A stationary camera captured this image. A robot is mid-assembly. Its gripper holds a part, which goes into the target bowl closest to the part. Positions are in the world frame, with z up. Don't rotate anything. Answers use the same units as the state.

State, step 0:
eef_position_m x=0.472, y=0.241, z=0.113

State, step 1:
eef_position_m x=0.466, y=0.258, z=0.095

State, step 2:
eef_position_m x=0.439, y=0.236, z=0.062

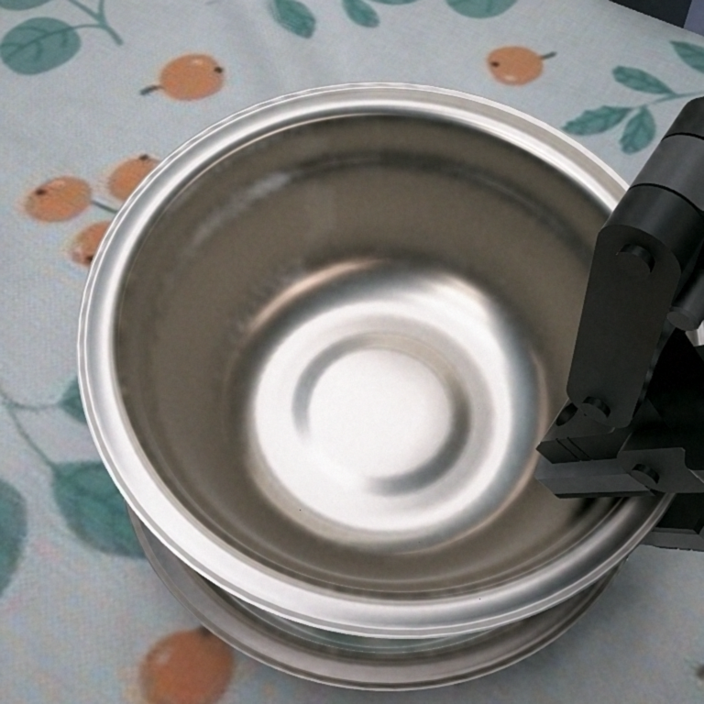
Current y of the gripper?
0.236

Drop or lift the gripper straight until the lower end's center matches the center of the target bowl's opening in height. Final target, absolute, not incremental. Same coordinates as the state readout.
x=0.439, y=0.236, z=0.054
